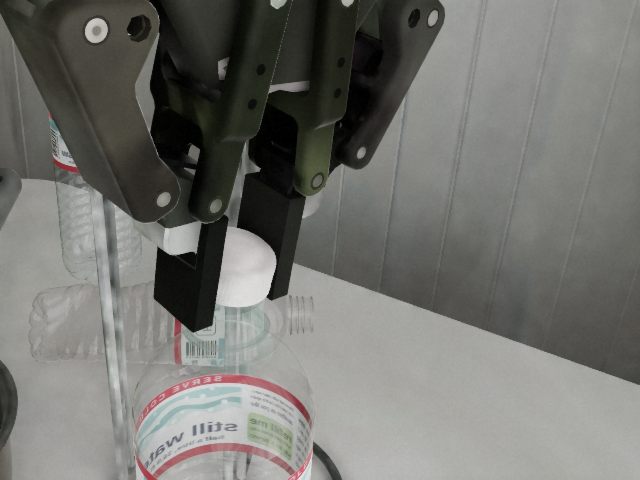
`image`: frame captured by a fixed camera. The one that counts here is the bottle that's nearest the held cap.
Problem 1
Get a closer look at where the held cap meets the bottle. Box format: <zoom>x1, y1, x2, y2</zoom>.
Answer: <zoom>150, 220, 310, 380</zoom>
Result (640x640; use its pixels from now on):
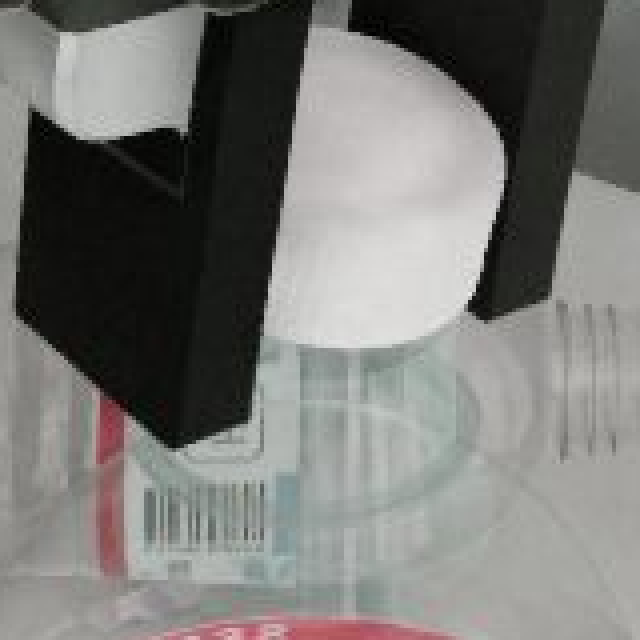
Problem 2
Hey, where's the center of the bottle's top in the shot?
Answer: [306, 413]
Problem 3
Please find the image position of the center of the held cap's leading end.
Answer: [311, 232]
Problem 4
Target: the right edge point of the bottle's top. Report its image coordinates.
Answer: [482, 414]
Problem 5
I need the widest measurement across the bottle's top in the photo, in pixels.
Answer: 349
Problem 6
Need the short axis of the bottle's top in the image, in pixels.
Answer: 197
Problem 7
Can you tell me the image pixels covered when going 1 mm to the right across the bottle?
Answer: 12.5
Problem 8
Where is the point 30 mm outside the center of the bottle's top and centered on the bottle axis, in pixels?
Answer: [313, 85]
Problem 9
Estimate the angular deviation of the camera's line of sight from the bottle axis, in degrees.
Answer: 55.6
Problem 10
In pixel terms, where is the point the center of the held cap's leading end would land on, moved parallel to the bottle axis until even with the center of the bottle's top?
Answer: [308, 384]
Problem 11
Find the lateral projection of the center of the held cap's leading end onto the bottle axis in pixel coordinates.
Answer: [309, 259]
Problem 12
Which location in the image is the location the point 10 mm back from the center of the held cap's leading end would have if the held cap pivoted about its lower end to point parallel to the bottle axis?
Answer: [314, 122]
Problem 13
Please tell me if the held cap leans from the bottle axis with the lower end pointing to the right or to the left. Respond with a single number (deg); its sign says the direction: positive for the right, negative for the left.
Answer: -11.4
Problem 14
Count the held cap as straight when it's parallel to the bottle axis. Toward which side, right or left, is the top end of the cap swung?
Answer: right
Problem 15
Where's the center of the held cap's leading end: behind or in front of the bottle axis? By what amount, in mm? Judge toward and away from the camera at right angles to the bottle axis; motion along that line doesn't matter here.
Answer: 4 mm behind
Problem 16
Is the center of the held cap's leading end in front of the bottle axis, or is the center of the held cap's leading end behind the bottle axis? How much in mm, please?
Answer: 4 mm behind
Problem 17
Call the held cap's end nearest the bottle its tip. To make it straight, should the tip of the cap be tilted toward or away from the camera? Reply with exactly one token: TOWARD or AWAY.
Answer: TOWARD
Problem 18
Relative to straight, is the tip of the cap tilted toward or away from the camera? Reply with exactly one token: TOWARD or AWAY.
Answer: AWAY
